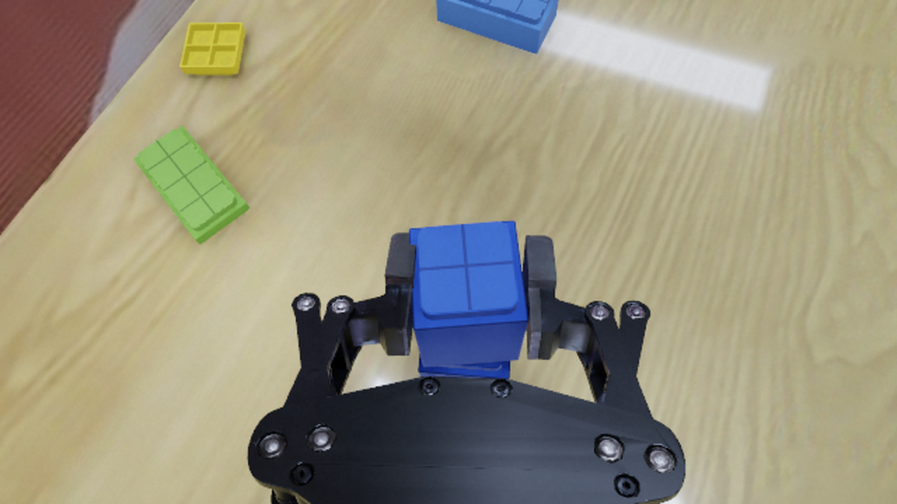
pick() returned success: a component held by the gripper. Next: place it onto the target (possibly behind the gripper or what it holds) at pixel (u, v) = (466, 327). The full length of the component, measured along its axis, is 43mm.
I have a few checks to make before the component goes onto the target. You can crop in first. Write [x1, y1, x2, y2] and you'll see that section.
[390, 210, 580, 400]
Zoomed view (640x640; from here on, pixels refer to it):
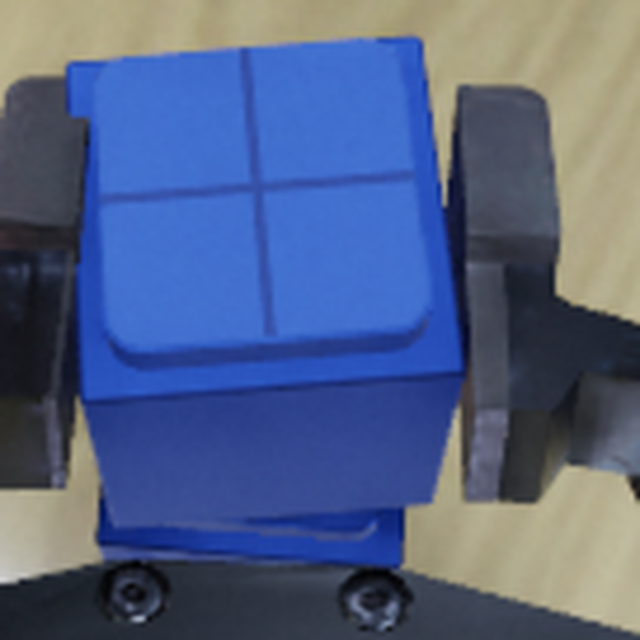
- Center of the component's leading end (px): [260, 364]
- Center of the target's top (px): [259, 394]
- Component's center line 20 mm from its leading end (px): [258, 291]
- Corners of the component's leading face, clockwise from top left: [96, 232], [398, 209], [435, 505], [111, 530]
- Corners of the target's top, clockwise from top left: [140, 259], [398, 277], [384, 536], [114, 514]
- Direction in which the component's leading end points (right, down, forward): [0.03, 0.43, 0.90]
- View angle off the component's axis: 19.4 deg
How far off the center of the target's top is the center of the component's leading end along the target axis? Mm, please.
Unclear when looking along the axis: probably 0 to 21 mm. A look from the side would settle it.
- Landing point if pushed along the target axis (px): [260, 372]
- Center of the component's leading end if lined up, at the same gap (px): [258, 386]
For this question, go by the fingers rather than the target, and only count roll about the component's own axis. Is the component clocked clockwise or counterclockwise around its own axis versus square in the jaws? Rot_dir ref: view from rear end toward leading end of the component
Counterclockwise
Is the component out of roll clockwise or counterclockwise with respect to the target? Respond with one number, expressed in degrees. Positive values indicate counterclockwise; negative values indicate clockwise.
9.0
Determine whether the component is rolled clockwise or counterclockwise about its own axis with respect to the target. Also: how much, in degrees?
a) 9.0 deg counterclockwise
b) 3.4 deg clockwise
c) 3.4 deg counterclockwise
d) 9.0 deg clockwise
a
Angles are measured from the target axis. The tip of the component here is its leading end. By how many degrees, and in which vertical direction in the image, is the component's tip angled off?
4.1° down
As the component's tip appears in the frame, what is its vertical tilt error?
Tip tilted down
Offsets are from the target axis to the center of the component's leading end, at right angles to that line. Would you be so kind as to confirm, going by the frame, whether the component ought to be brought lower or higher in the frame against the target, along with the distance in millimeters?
Lower, 2 mm
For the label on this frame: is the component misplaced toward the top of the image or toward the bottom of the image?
Top
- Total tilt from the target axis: 4.1 deg
